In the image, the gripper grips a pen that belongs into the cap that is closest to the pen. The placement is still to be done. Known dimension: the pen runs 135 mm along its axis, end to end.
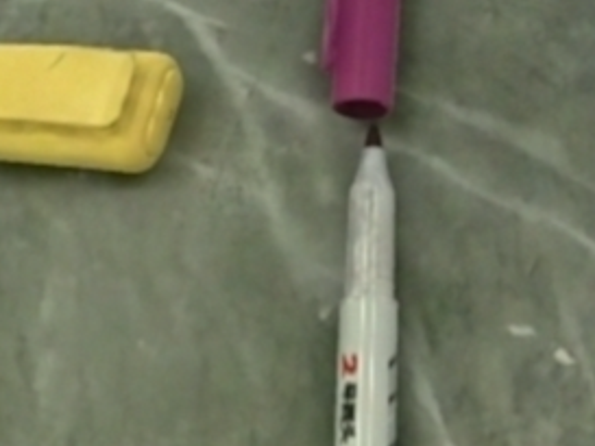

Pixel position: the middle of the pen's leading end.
[374, 125]
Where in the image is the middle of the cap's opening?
[361, 109]
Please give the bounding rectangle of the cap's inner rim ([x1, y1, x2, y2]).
[336, 99, 387, 118]
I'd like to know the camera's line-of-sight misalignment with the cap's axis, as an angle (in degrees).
67
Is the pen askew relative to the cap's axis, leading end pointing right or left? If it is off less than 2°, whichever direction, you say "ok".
ok
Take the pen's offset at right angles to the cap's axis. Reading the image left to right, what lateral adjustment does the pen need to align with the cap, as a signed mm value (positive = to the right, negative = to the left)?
-2.4 mm
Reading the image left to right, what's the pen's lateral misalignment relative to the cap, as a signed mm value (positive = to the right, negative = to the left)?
+2.4 mm
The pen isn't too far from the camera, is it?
Yes, it is.
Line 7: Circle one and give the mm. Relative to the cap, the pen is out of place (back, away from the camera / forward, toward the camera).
Back, away from the camera, 4.4 mm
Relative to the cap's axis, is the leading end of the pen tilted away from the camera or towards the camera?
away
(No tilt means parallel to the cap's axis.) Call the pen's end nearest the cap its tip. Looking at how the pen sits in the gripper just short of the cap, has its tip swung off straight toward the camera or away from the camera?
Its tip has swung 4° away from the camera.
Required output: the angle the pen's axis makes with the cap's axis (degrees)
4
